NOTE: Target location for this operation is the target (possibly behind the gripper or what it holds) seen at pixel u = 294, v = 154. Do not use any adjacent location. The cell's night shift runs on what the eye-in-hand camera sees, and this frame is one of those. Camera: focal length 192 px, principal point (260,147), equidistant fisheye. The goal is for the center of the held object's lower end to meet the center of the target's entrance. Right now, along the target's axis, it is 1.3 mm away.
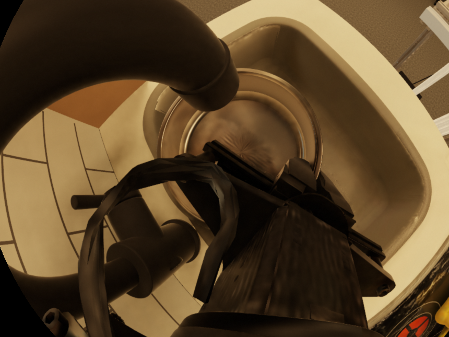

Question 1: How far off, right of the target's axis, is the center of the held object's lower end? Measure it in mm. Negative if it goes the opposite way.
-37.6
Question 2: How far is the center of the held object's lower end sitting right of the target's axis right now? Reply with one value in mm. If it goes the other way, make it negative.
-37.6
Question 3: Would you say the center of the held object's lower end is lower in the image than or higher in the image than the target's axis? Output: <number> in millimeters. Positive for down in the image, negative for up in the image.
-1.2
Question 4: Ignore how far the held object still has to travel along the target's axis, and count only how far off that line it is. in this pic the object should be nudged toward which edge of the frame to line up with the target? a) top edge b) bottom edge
b
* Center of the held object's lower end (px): (240,152)
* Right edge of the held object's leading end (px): (302,152)
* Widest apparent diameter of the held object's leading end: 118 px
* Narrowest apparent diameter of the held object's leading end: 116 px
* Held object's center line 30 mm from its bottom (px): (233,144)
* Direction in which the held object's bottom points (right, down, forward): [0.03, 0.17, 0.98]
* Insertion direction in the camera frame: [0.04, 0.17, 0.98]
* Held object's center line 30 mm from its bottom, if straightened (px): (233,144)
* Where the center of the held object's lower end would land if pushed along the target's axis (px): (241,152)
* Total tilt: 1 degree
